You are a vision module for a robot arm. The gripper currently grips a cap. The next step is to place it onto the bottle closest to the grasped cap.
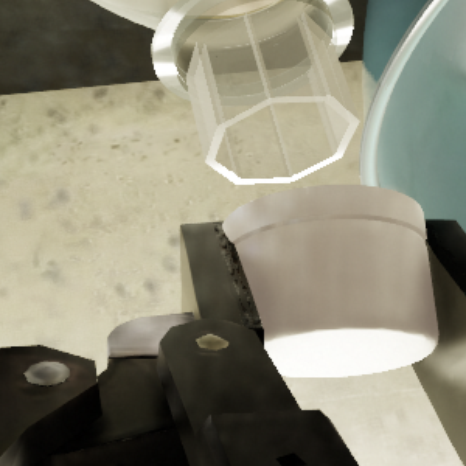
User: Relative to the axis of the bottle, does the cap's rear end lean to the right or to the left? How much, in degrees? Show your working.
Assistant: Leading end at x=320, y=222
10 mm back along its center line: x=328, y=287
If it were straight, that would be at x=338, y=282
The difference has a component of 11.7 px to the left
At about 7.1 px/mm, that's 11.7 / 7.1 = 1.6 mm
Its rear end leans asin(1.6 / 10) = 9° that way, so its leading end points to the right
Answer: Left, 9°

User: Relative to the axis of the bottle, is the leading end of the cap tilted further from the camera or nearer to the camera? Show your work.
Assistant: If it were straight, the cap would be seen about 62° from end-on
It's seen about 69° from end-on
Its rear end leans 69 - 62 = 7° further from the camera, so its leading end points nearer to the camera
Answer: Nearer

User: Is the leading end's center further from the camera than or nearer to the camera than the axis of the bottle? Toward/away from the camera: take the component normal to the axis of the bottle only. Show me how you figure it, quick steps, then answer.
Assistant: Leading end at x=320, y=222, bottle at x=281, y=142
Gap along the axis ≈ 12.8 mm
Pushed straight on, it lands at x=299, y=151
Its miss has a component of 14.3 px further from the camera
Scale that way ≈ 3.49 px/mm
Offset = 14.3 / 3.49 = 4.1 mm
Answer: Further

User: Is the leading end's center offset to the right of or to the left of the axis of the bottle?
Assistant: Right
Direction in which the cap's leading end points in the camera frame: [-0.01, -0.89, 0.45]
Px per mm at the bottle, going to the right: 6.7
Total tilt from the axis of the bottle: 12°
